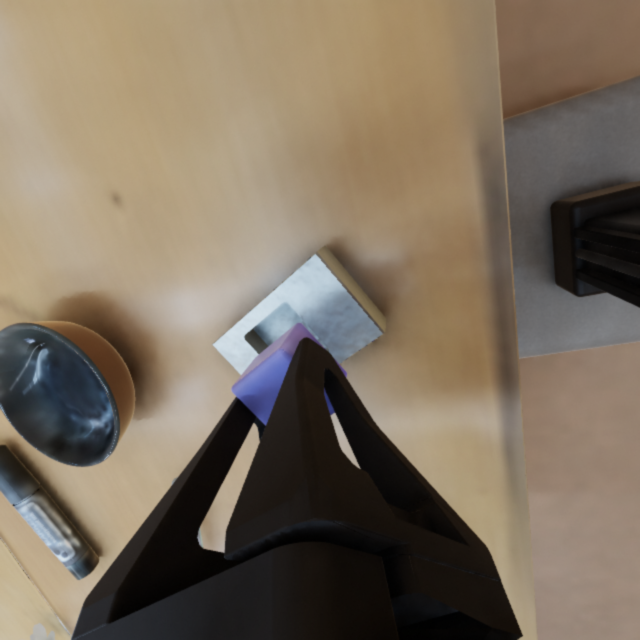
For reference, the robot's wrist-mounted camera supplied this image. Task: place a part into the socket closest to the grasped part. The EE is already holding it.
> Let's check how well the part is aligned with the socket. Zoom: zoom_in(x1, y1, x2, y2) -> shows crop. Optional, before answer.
zoom_in(230, 230, 440, 440)
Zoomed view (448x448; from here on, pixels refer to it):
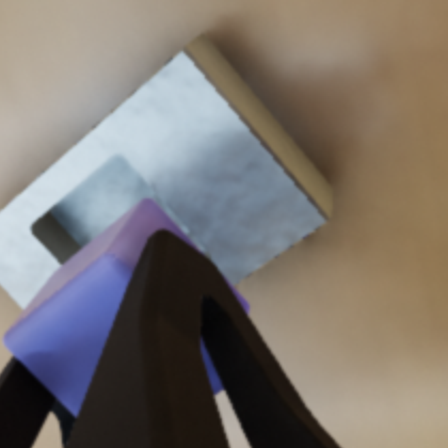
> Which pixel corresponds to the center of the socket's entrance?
[119, 244]
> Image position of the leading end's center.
[150, 288]
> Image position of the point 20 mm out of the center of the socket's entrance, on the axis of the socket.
[88, 286]
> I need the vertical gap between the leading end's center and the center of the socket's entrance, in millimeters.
15.8 mm
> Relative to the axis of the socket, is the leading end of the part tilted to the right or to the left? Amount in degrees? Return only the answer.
left, 1°
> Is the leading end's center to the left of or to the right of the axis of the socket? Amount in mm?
right, 11.4 mm
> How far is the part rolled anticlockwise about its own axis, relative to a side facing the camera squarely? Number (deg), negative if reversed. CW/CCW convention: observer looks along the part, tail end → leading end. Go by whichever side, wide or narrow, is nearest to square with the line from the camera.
-23
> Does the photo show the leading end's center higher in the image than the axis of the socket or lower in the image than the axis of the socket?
lower
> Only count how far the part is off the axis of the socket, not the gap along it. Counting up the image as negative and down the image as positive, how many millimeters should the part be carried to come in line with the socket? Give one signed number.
-1.4 mm
